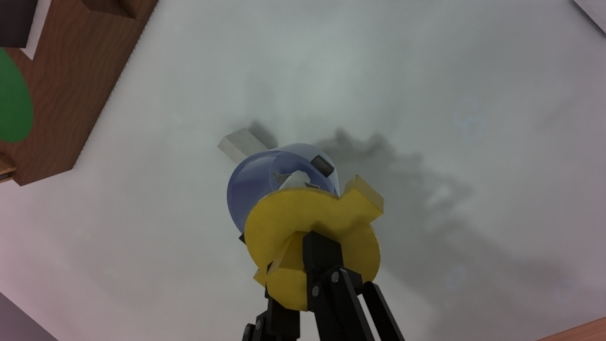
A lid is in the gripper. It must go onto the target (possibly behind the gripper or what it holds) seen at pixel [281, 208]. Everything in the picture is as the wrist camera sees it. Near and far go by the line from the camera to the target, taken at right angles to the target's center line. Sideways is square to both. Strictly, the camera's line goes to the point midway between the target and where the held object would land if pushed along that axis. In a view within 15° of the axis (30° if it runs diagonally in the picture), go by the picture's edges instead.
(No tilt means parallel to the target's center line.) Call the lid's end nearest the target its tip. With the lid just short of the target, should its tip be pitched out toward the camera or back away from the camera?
Back away from the camera
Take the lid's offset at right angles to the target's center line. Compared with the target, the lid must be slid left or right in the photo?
Left
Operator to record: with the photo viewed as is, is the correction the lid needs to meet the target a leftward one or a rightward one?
Leftward
